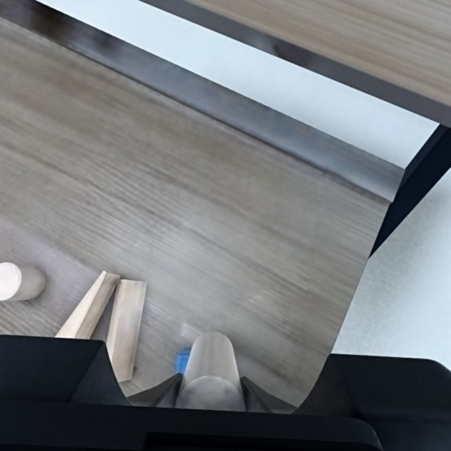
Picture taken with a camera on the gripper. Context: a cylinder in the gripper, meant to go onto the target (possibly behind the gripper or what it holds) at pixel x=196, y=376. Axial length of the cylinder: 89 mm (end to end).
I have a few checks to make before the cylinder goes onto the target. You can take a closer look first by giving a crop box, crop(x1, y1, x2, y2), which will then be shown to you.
crop(140, 270, 310, 440)
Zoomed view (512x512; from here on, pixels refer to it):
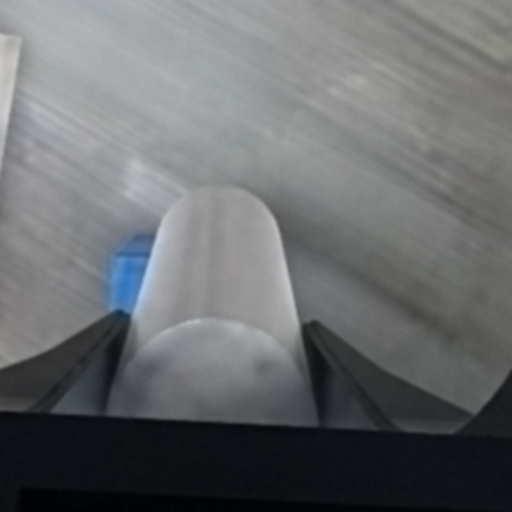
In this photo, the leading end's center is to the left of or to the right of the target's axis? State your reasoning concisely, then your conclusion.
Leading end at (218, 249), target at (171, 321)
Gap along the axis ≈ 4.7 mm
Pushed straight on, it lands at (220, 245)
Its miss has a component of 47.4 px to the right
Scale that way ≈ 4.26 px/mm
Offset = 47.4 / 4.26 = 11.1 mm
=> right
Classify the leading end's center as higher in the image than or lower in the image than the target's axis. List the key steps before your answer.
Leading end at (218, 249), target at (171, 321)
Gap along the axis ≈ 4.7 mm
Pushed straight on, it lands at (220, 245)
Its miss has a component of 76.4 px toward the top of the picture
Scale that way ≈ 4.63 px/mm
Offset = 76.4 / 4.63 = 16.5 mm
=> higher
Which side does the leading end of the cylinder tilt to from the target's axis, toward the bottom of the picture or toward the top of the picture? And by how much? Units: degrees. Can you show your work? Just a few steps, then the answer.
Leading end at (218, 249)
50 mm back along its center line: (215, 328)
If it were straight, that would be at (196, 300)
The difference has a component of 28.4 px toward the bottom of the picture
At about 6.18 px/mm, that's 28.4 / 6.18 = 4.6 mm
Its tail end leans asin(4.6 / 50) = 5° that way, so its leading end points toward the top of the picture
=> 5° up
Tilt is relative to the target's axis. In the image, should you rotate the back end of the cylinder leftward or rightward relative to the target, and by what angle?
Leftward, 4°
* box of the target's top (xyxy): [106, 254, 234, 390]
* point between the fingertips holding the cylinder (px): (208, 337)
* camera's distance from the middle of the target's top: 23.6 cm
